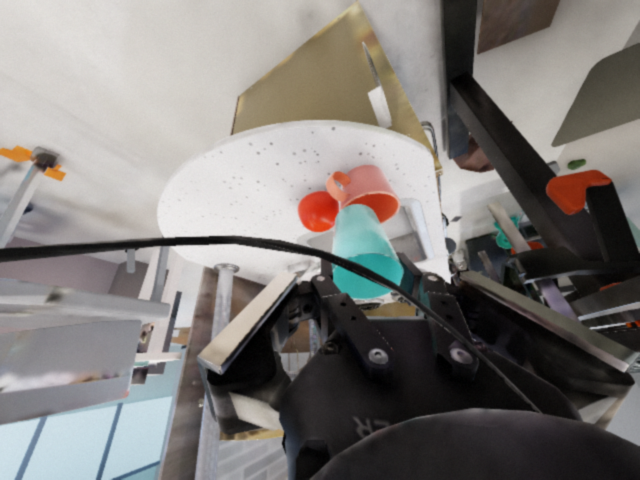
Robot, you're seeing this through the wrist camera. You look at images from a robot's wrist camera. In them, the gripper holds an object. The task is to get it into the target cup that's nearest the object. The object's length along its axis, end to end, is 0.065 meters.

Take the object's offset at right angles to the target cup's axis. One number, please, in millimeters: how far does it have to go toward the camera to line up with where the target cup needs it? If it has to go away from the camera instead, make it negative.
-14.5 mm
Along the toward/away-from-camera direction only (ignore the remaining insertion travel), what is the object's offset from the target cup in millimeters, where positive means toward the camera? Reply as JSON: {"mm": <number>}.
{"mm": 14.5}
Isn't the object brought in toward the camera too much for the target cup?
Yes
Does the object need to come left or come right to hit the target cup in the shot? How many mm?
Right, 14.4 mm
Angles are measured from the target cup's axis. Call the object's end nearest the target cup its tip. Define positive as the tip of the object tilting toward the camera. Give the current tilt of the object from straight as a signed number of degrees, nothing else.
-21
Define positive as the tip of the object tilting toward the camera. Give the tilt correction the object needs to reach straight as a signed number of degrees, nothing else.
21
